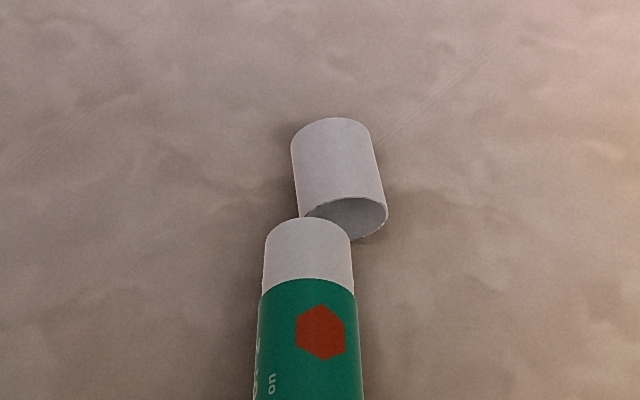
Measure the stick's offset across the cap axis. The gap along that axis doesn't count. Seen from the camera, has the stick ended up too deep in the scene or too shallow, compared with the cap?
Too shallow
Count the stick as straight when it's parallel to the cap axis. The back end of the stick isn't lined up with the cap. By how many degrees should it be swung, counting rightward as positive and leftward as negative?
+6°
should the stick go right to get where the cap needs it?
yes
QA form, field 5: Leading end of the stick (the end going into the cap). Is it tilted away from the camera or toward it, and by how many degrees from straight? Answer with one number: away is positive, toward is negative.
12°
